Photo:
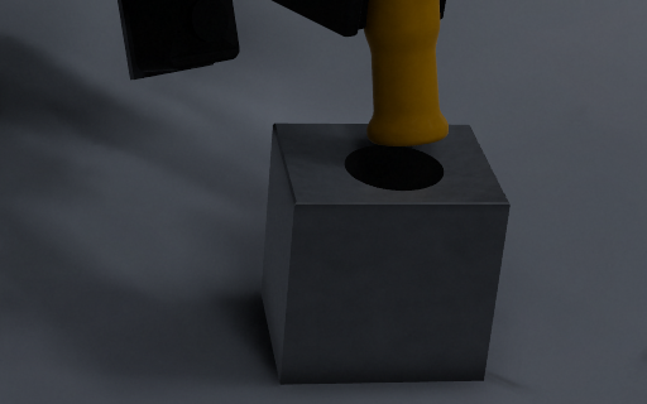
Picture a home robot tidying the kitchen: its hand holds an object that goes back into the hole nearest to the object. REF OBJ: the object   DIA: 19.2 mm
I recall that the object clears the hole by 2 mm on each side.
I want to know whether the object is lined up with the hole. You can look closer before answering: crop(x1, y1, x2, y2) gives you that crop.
crop(260, 0, 550, 290)
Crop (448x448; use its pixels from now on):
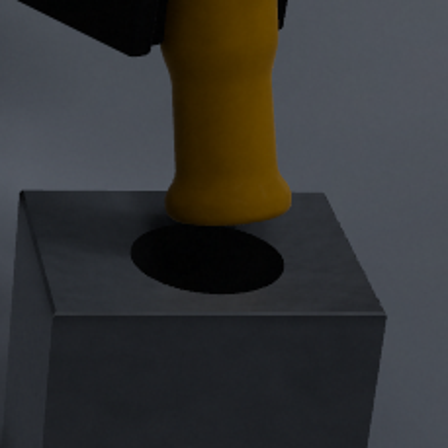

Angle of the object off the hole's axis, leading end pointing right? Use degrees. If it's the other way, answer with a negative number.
9.4

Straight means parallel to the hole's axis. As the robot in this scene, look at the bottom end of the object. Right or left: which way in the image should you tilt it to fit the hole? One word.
left

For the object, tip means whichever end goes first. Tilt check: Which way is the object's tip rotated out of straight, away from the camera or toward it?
The tip is rotated 13.4° toward the camera.

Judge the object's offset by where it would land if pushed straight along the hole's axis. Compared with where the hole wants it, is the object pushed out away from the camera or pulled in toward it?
Pushed out

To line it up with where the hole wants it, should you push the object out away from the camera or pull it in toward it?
Pull in
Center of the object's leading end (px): (228, 214)
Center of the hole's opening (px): (207, 258)
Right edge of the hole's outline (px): (284, 266)
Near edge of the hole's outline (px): (203, 293)
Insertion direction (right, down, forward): [-0.08, 0.88, 0.47]
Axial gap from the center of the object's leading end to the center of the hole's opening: 4.7 mm
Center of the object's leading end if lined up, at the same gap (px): (210, 230)
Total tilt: 16.3 deg
